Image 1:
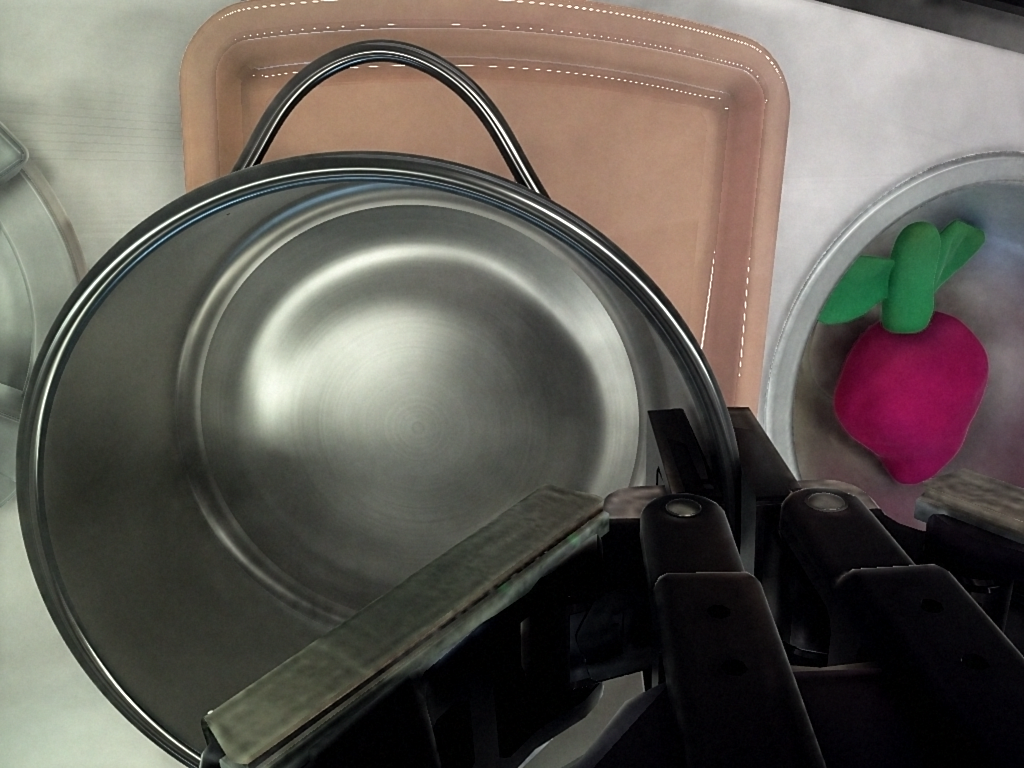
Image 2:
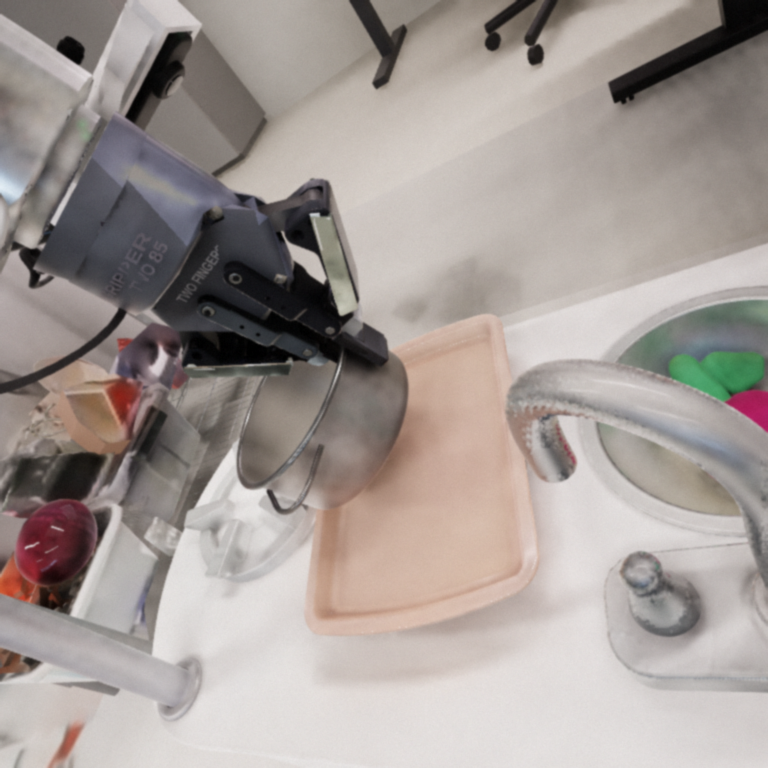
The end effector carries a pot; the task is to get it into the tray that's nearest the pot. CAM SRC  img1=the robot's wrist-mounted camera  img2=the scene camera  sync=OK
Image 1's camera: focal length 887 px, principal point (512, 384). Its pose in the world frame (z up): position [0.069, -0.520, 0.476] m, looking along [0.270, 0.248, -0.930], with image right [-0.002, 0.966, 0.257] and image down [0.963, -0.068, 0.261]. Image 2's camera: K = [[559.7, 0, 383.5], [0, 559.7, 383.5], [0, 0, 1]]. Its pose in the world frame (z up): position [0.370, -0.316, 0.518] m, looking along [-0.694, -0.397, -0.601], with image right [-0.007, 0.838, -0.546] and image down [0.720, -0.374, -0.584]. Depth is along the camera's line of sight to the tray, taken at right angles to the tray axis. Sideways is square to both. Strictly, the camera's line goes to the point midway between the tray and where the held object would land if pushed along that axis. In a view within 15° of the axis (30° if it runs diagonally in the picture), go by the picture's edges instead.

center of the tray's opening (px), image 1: (500, 442)
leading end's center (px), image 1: (418, 426)
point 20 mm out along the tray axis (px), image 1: (520, 469)
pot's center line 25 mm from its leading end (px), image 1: (401, 467)
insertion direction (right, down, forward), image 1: [-0.26, -0.26, 0.93]
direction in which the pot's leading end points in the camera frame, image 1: [0.04, -0.28, 0.96]
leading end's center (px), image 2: (356, 430)
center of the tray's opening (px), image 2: (409, 454)
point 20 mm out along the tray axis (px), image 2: (393, 438)
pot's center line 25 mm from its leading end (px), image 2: (325, 414)
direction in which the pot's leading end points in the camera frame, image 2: [0.77, 0.44, 0.47]
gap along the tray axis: 25.2 mm
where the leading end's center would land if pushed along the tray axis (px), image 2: (377, 449)
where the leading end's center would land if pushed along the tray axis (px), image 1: (402, 396)
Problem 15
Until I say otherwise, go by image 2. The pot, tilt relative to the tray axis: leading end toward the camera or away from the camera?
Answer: toward
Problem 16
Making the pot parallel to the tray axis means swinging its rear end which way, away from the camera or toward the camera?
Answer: toward
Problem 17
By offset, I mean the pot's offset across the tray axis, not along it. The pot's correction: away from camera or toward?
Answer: Toward the camera.
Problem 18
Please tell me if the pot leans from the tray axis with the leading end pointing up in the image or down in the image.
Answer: up
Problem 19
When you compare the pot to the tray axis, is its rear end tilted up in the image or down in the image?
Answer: down
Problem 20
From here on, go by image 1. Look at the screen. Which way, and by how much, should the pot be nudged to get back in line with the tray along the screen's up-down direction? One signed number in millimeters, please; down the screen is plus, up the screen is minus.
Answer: +14.9 mm
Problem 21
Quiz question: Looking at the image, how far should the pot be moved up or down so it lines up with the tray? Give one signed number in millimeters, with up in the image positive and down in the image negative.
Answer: -14.9 mm
